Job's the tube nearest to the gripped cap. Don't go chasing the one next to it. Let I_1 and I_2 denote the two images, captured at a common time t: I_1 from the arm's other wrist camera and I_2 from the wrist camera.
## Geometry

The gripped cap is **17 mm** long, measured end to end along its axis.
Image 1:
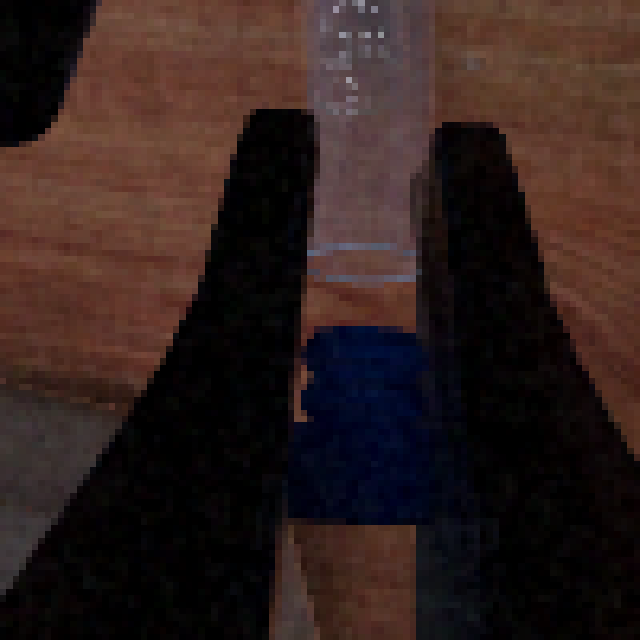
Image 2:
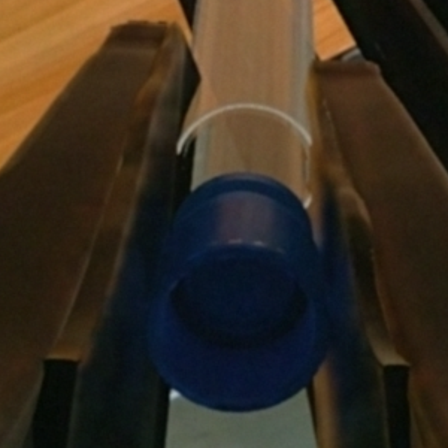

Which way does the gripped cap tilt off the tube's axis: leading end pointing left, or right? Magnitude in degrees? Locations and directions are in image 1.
Right, 1°
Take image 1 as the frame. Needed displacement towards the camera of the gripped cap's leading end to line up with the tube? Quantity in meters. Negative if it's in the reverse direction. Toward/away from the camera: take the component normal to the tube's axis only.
-0.0016
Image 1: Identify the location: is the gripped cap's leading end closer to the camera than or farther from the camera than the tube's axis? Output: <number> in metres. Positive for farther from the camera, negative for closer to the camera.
-0.0016
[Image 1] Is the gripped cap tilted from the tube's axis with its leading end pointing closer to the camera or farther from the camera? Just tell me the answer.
Closer
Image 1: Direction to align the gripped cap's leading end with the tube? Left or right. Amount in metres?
Left, 0.0002 m
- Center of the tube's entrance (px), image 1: [364, 265]
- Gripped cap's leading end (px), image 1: [365, 333]
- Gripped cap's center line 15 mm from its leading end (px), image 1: [359, 502]
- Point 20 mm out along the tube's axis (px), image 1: [359, 484]
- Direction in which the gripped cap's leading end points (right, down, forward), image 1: [0.02, -0.96, 0.29]
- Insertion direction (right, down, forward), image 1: [0.01, -0.92, 0.39]
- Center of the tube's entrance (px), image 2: [246, 170]
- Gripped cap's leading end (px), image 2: [243, 229]
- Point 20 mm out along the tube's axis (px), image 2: [239, 305]
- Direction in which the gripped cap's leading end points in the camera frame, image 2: [0.00, -0.25, 0.97]
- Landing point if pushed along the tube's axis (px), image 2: [245, 187]
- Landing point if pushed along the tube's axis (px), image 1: [366, 261]
